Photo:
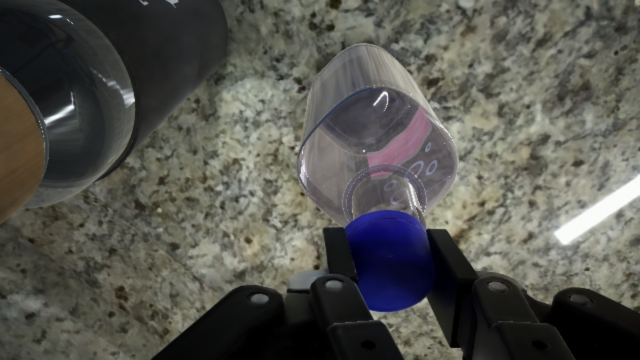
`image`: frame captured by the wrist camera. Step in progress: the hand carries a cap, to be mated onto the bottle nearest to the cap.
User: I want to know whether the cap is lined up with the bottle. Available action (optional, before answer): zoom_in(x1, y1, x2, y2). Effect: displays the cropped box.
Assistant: zoom_in(290, 140, 470, 320)
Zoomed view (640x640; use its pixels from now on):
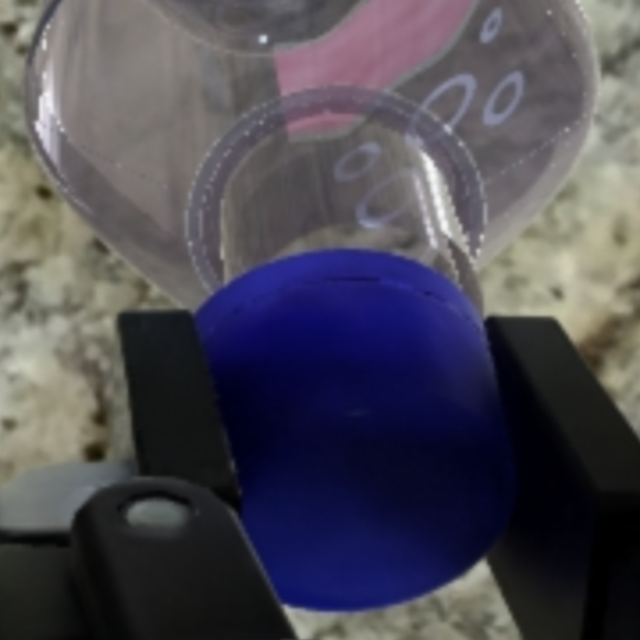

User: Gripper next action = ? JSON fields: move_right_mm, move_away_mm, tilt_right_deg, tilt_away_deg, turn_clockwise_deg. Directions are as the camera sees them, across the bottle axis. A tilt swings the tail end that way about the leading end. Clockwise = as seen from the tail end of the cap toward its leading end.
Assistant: {"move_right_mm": 3.3, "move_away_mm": -0.4, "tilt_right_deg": 0, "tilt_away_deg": -15, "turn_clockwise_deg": 0}
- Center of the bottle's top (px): (355, 320)
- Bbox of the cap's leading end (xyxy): [173, 246, 485, 464]
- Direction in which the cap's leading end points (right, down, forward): [-0.03, -0.63, 0.77]
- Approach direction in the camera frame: [0.02, -0.42, 0.91]
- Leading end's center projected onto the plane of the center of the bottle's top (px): (322, 329)
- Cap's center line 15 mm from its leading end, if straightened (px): (344, 452)
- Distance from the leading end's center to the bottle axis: 3 mm
